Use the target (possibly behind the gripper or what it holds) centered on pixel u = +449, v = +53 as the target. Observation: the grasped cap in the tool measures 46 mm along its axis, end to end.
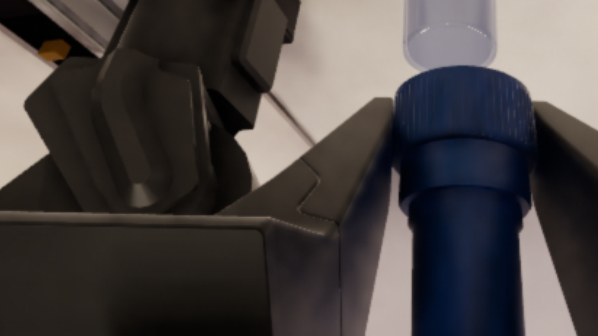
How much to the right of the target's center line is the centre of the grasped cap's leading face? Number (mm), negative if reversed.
2.3

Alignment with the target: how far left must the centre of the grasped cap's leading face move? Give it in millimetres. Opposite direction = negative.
2.3

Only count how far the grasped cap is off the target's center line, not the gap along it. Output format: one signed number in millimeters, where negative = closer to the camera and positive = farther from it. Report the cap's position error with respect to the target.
2.4

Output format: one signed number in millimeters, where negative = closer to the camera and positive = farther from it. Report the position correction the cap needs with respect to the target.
-2.4

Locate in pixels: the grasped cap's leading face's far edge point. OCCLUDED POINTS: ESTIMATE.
(461, 134)

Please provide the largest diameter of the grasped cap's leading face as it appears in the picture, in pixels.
137 px

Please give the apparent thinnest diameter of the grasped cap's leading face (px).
70 px

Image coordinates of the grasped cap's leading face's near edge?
(461, 64)

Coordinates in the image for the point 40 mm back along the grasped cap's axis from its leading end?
(467, 323)

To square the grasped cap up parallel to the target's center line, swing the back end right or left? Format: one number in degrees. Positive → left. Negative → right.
0

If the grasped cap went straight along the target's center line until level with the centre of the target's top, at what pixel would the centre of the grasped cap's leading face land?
(460, 59)

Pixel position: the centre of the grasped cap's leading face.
(461, 102)

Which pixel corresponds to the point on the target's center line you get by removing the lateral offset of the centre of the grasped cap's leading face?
(450, 96)

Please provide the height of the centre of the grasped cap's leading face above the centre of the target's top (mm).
10.6 mm
